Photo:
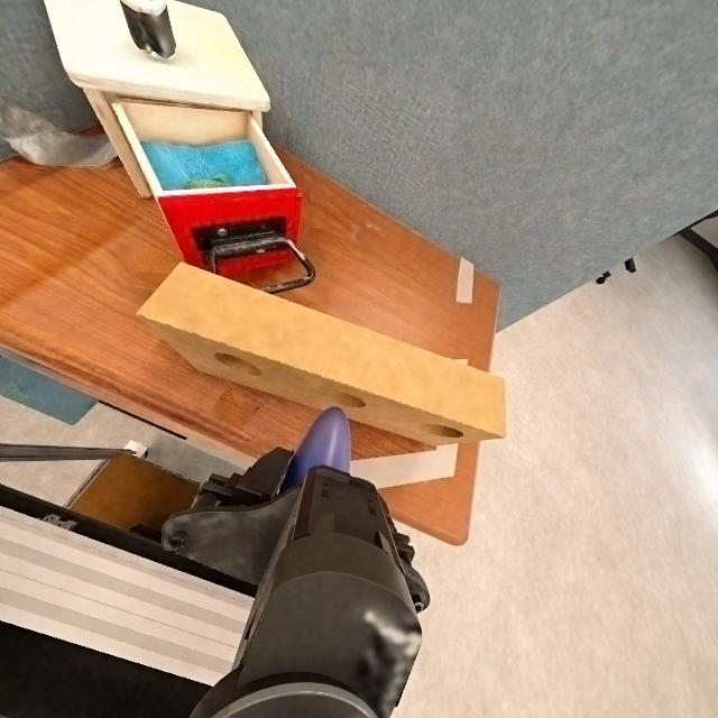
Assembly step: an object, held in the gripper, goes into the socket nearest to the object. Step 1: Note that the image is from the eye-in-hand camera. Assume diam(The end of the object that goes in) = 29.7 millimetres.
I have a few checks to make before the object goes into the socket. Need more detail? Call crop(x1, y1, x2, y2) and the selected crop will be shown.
crop(260, 370, 390, 500)
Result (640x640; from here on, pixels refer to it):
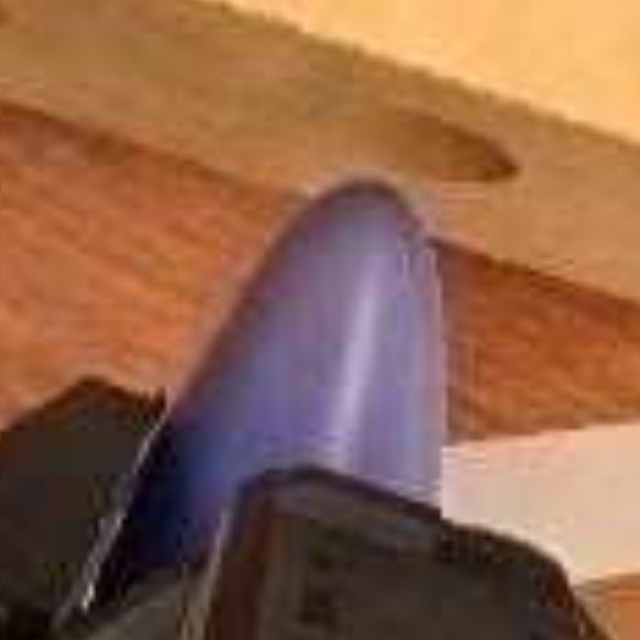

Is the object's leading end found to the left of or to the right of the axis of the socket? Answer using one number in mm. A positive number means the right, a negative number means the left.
-2.9

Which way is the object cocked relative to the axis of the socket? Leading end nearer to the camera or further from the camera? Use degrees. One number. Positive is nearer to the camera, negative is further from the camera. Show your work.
If it were straight, the object would be seen about 76° from end-on
It's seen about 75° from end-on
Its tail end leans 76 - 75 = 1° nearer to the camera, so its leading end points further from the camera
Answer: -1
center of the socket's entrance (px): (410, 144)
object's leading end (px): (378, 181)
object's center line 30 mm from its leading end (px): (315, 401)
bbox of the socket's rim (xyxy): [305, 99, 517, 184]
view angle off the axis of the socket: 74°
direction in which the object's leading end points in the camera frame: [0.23, -0.85, 0.47]
